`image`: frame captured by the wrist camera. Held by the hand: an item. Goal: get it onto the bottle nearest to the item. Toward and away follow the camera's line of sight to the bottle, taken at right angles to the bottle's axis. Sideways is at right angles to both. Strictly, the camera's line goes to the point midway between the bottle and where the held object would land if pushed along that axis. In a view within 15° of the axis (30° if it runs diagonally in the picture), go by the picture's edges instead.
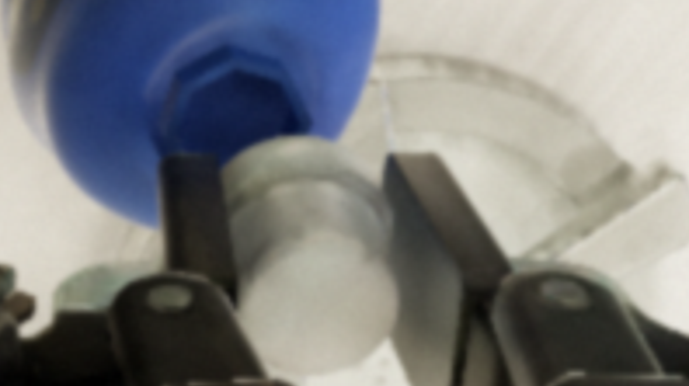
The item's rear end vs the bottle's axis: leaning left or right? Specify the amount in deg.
6 deg left
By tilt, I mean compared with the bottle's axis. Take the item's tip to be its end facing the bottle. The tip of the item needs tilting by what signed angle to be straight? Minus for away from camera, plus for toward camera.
-3°
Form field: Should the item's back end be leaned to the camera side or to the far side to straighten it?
The back end should be leaned 3° to the camera side.
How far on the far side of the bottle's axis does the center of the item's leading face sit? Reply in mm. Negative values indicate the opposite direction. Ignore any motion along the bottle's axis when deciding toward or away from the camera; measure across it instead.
12.6
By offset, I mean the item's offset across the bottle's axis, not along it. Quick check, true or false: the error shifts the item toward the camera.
False
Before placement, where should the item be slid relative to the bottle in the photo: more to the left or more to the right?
It should be slid more to the left.
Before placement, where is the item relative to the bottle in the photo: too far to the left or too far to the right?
It's too far to the right.
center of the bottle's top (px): (238, 131)
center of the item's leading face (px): (291, 217)
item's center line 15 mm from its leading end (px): (309, 275)
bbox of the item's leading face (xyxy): [198, 133, 384, 296]
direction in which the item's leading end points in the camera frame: [-0.02, -0.52, 0.85]
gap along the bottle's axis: 4.6 mm
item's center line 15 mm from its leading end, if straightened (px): (317, 265)
